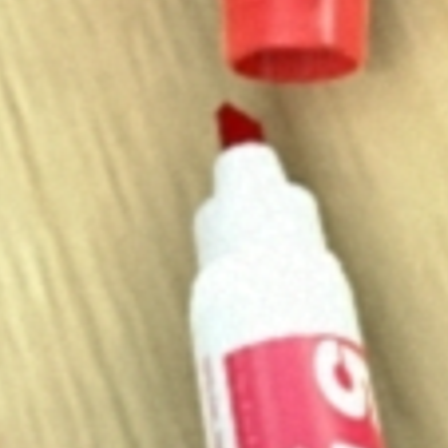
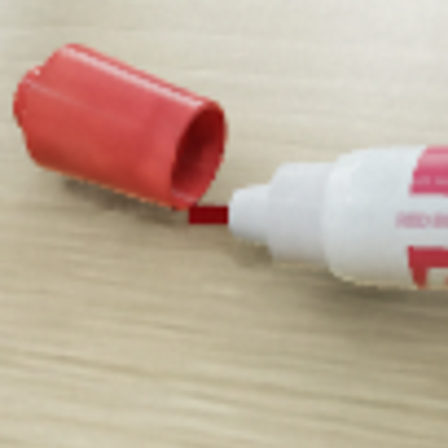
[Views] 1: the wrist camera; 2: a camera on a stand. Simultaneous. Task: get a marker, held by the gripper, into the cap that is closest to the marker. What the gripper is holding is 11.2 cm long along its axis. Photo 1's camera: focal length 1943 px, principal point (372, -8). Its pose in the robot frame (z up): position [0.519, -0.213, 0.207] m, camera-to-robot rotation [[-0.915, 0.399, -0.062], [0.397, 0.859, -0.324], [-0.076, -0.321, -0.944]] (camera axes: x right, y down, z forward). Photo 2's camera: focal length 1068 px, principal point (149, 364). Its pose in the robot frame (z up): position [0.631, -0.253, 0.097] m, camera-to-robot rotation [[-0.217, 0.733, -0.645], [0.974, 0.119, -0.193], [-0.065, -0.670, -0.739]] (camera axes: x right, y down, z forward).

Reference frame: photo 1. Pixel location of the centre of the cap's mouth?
(294, 64)
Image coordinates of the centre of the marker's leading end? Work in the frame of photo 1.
(229, 107)
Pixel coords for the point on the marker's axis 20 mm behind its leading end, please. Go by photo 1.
(258, 273)
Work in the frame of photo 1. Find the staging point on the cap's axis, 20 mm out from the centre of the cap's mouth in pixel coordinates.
(295, 249)
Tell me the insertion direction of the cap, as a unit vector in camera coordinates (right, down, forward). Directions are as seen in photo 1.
[-0.02, -0.95, 0.33]
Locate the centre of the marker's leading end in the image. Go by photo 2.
(191, 214)
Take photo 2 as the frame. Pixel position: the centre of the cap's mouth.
(198, 157)
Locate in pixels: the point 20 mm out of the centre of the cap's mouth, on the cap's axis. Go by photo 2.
(330, 205)
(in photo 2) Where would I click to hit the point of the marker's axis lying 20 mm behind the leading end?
(337, 216)
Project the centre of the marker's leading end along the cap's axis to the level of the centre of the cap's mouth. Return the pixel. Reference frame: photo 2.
(168, 205)
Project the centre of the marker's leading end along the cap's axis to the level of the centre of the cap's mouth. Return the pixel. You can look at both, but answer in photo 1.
(230, 75)
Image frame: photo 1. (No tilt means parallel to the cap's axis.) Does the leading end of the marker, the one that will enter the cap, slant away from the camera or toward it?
away
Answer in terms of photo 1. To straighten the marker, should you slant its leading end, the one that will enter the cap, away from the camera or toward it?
toward
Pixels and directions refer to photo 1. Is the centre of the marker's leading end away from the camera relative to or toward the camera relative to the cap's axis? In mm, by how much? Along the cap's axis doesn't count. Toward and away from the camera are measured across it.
3.9 mm away
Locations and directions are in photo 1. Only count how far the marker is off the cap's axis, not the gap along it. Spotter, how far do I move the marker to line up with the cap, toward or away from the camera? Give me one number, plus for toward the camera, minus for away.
+3.9 mm
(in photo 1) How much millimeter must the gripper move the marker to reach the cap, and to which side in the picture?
7.0 mm to the right
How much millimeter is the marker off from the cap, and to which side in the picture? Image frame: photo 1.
7.0 mm to the left
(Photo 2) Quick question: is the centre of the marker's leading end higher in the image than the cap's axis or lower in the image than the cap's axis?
lower
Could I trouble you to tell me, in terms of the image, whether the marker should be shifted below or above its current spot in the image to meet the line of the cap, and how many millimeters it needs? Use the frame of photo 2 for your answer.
Above, 7.2 mm
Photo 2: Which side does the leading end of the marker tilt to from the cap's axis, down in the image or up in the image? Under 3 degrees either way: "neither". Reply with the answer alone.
down
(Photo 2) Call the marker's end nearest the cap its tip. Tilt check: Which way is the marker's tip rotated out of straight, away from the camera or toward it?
The tip is rotated 2° away from the camera.
